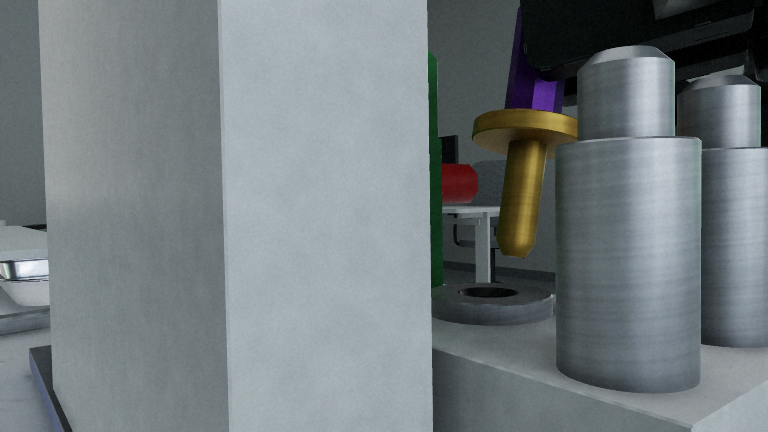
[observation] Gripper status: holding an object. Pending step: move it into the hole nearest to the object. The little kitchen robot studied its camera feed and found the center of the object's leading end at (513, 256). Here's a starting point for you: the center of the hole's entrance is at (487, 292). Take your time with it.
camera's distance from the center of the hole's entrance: 11.7 cm
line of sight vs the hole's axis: 80 degrees
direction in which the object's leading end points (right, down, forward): [-0.15, 0.98, -0.10]
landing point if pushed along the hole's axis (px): (513, 292)
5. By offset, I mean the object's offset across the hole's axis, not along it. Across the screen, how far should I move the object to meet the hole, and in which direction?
5.3 mm to the left
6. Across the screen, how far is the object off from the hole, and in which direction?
5.3 mm to the right
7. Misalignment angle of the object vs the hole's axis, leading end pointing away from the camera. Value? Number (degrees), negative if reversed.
-10
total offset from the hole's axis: 5.3 mm
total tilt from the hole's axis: 13 degrees
